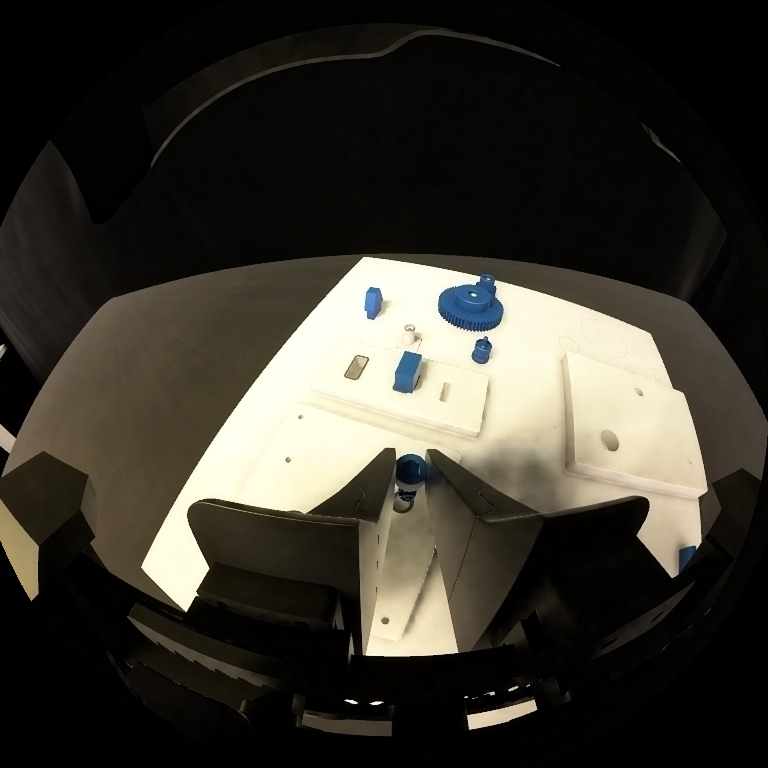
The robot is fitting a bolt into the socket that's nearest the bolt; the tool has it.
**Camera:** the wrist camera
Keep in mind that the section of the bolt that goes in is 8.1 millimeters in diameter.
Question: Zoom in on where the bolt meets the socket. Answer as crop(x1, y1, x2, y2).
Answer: crop(360, 450, 460, 550)
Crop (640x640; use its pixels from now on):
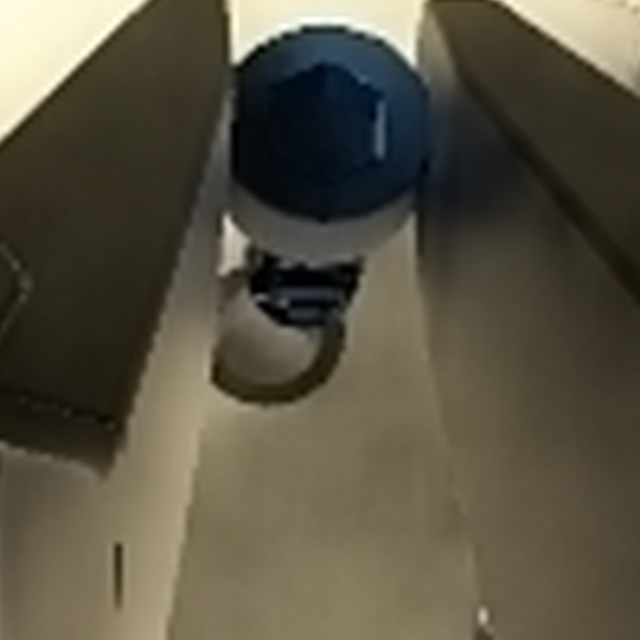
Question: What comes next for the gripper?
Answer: Shift the bolt 2.0 mm left and 1.6 mm away from the camera. Then guide it straight in.
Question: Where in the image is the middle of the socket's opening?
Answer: (267, 333)
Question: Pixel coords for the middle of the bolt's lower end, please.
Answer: (302, 275)
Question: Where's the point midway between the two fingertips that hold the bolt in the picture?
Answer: (296, 69)
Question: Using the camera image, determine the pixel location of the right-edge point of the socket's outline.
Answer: (321, 339)
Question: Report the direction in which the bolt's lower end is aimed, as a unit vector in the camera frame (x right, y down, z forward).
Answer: [0.02, 0.65, 0.76]
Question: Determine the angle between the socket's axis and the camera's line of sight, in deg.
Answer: 16°
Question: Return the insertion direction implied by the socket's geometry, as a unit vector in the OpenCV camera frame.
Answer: [0.03, 0.63, 0.77]
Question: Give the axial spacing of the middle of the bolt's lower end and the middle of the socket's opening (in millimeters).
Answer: 21.8 mm
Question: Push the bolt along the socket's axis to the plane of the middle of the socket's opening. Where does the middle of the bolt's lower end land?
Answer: (289, 354)
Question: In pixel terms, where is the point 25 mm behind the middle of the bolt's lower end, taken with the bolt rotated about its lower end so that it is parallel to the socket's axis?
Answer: (322, 148)
